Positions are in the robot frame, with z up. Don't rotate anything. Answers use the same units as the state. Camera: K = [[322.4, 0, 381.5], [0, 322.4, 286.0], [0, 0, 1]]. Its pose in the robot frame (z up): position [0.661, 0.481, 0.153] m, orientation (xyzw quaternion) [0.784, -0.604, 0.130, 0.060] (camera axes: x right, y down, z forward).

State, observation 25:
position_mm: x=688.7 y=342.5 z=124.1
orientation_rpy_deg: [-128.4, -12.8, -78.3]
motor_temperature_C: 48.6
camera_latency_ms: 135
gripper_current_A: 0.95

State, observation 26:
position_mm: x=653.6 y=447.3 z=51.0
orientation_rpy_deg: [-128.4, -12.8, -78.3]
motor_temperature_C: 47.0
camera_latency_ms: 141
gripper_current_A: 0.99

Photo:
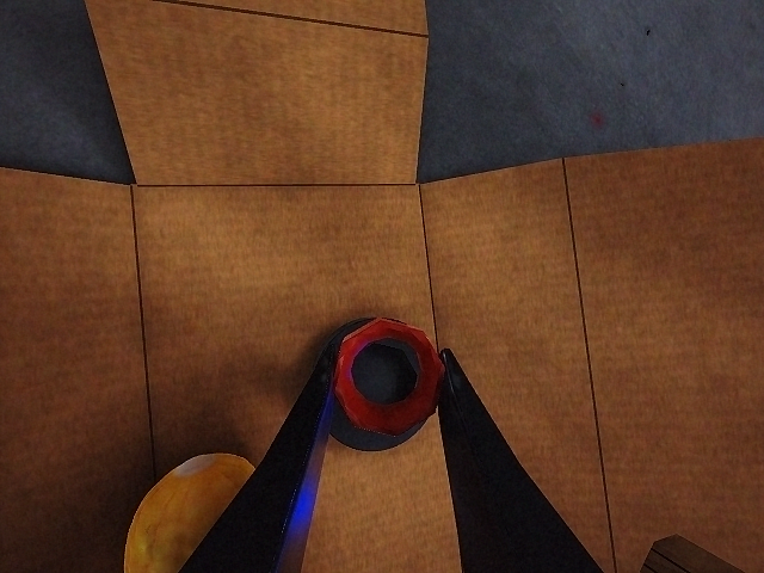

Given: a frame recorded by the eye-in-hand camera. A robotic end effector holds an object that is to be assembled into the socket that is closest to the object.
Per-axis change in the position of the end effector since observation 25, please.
x=-35.1 y=104.8 z=-73.1

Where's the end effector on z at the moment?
51.0

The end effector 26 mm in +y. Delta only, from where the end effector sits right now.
x=0.0 y=26.0 z=0.0

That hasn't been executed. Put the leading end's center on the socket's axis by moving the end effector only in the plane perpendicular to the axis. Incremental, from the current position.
x=-10.8 y=-9.8 z=0.0
